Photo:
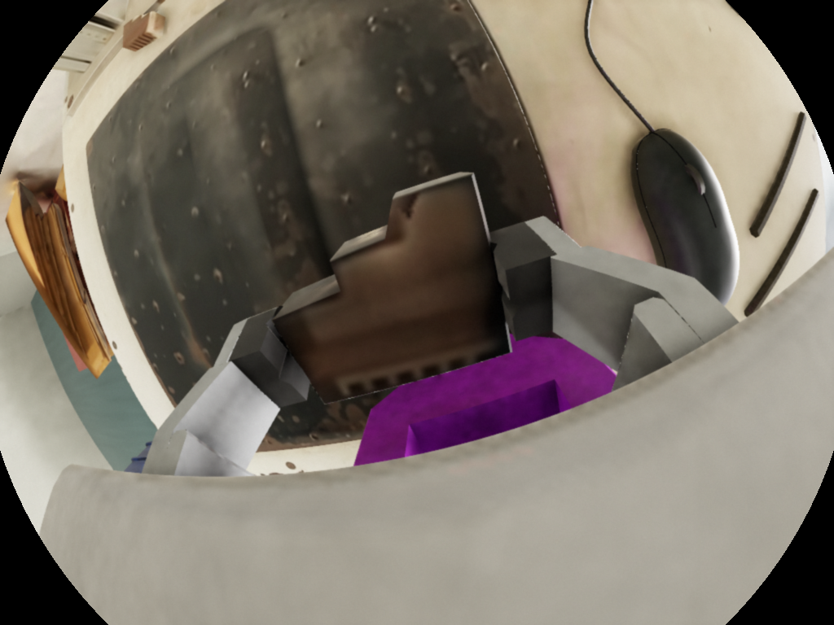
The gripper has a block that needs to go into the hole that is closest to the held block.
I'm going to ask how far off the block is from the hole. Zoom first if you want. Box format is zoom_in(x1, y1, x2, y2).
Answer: zoom_in(240, 170, 620, 550)
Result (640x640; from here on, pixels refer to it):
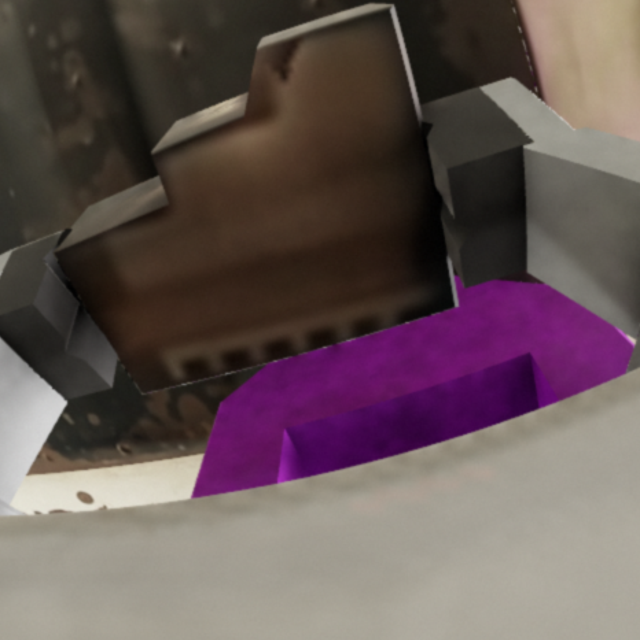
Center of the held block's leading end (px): (291, 326)
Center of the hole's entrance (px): (411, 422)
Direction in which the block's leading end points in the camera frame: [0.32, 0.84, 0.43]

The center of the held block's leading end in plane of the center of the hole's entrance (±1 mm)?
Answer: No
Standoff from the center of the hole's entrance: 27.1 mm
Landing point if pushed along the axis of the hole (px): (348, 450)

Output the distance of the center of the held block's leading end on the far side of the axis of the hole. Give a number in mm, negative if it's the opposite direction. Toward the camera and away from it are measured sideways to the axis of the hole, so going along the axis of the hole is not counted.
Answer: -0.6

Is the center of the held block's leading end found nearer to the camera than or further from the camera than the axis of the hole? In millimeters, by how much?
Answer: 0.6 mm nearer

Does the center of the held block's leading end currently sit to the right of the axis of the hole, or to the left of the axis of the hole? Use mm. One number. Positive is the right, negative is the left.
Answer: -12.3

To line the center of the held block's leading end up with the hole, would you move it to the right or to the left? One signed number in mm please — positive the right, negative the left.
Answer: 12.3

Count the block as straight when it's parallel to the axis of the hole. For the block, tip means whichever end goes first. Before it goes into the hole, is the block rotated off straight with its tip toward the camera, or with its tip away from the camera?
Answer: It's rotated with its tip away from the camera.

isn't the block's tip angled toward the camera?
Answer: no

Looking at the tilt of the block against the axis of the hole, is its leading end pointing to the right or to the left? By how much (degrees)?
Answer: 1° left

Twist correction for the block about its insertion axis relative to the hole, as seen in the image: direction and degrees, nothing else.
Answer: clockwise 2°

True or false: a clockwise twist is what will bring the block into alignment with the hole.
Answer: True
